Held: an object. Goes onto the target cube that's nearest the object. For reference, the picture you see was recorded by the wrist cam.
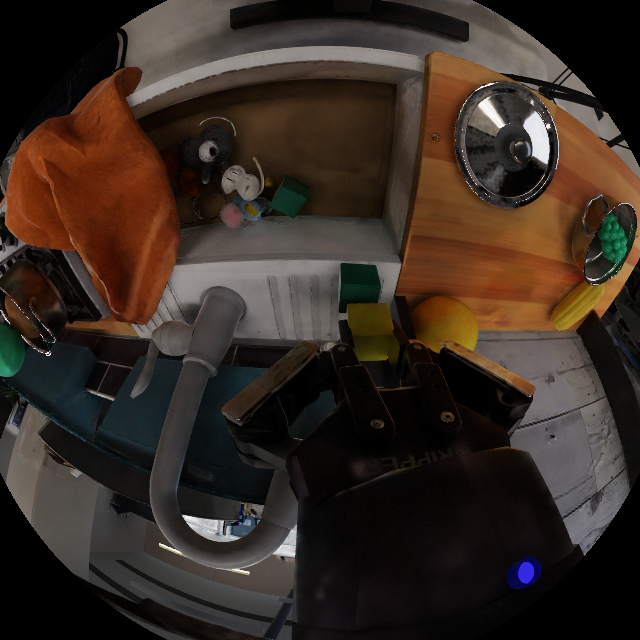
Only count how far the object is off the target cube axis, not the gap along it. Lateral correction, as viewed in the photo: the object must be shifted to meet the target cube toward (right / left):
Left
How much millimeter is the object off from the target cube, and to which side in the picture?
3.3 mm to the right
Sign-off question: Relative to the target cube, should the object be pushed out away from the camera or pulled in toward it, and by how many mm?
In toward the camera, 6.3 mm
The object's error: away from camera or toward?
Away from the camera.
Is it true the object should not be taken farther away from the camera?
Yes
